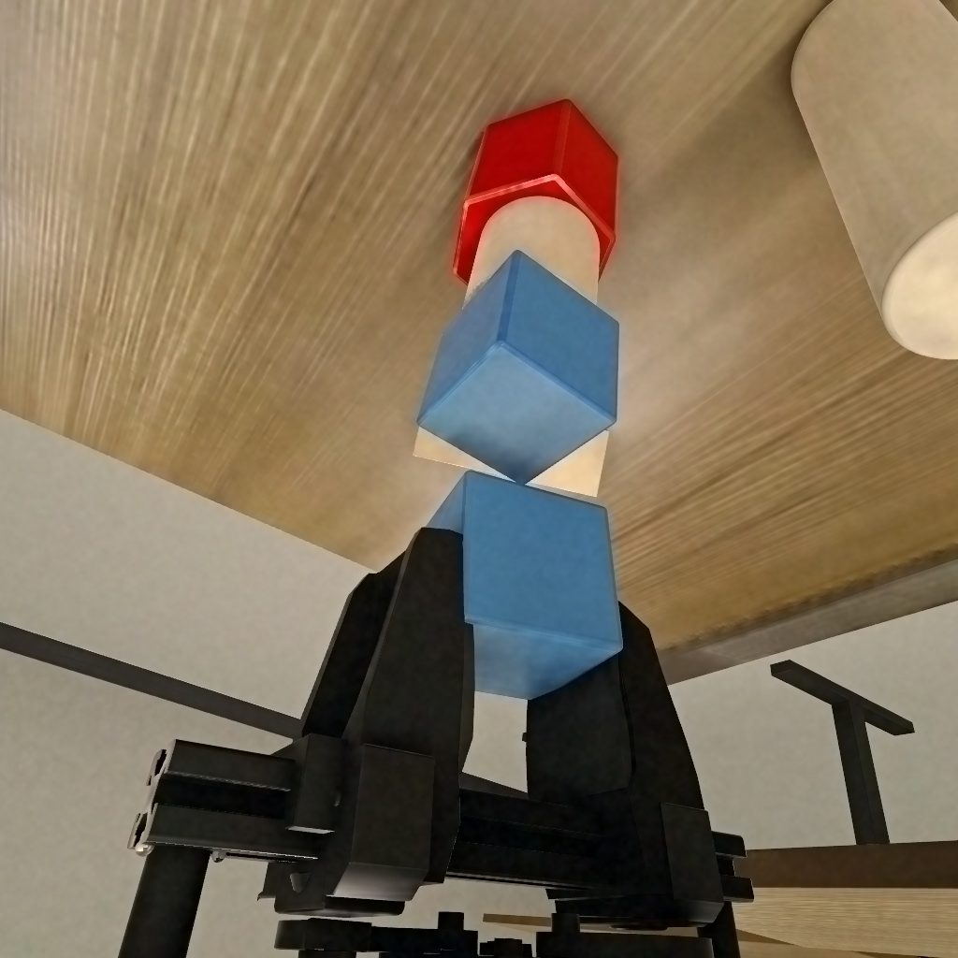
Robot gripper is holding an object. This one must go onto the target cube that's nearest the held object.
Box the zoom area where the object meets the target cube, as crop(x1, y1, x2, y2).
crop(300, 240, 740, 680)
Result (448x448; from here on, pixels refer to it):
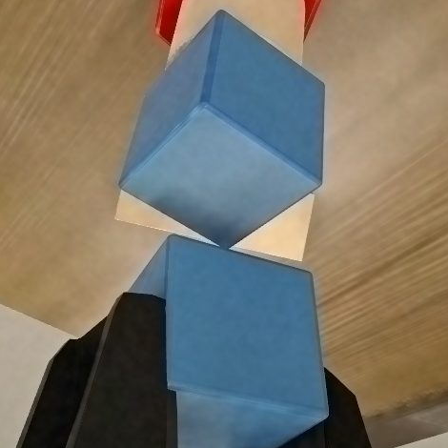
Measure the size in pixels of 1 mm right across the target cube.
5.4
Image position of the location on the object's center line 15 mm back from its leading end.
(208, 361)
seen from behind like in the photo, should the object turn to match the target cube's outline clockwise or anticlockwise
clockwise
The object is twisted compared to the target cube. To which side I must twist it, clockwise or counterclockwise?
Clockwise
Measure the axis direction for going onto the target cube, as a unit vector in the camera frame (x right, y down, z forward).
[0.15, -0.79, 0.60]
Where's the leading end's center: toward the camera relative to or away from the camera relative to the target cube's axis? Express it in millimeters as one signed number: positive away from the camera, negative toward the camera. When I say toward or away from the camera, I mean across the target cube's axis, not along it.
17.0
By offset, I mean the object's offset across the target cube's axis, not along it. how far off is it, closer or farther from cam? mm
farther, 17.0 mm
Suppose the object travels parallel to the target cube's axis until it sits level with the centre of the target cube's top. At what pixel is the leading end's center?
(215, 242)
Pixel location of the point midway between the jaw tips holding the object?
(207, 344)
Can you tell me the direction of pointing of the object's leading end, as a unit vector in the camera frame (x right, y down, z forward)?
[0.02, -0.81, 0.59]
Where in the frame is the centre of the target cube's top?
(216, 186)
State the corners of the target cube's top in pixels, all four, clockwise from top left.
(113, 187), (202, 101), (327, 185), (226, 252)
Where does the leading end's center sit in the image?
(208, 291)
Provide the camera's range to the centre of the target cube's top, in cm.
12.4 cm
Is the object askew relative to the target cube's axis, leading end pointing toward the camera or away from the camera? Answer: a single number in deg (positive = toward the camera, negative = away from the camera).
1
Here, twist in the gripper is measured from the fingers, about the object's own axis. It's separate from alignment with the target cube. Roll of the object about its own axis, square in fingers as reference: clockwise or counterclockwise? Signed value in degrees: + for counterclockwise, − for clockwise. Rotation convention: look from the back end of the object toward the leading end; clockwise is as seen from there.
11
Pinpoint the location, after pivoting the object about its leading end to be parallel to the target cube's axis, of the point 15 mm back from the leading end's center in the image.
(197, 360)
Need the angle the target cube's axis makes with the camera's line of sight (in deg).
48
